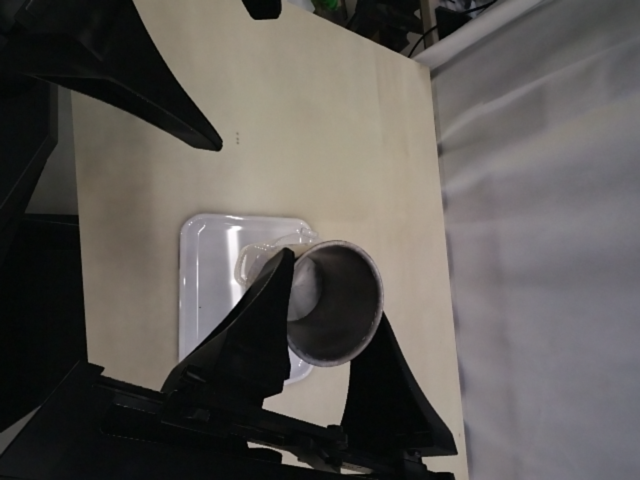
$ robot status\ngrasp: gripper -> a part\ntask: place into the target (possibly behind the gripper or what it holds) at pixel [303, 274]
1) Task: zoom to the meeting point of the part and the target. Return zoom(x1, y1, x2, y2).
zoom(190, 200, 400, 410)
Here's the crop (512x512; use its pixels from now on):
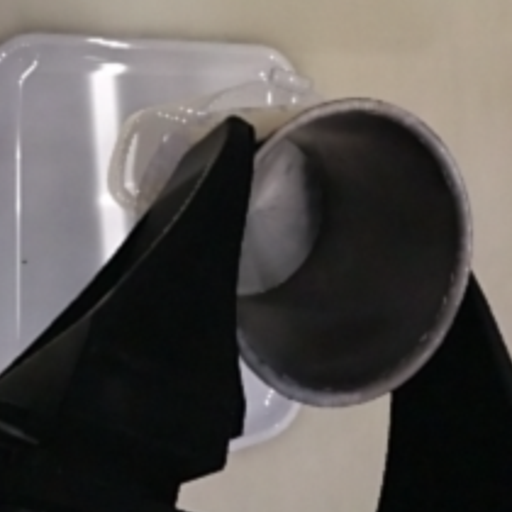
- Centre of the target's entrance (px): (277, 182)
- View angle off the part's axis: 22.4 degrees
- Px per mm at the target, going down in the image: 2.7
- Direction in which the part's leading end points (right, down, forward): [-0.49, 0.05, 0.87]
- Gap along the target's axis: 3.9 mm
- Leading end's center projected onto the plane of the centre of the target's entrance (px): (232, 205)
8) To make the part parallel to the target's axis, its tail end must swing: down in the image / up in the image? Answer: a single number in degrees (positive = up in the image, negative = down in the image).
0.7
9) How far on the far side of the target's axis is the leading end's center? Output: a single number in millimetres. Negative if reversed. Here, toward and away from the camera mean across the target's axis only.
-15.2
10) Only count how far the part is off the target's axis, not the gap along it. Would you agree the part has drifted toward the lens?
Yes
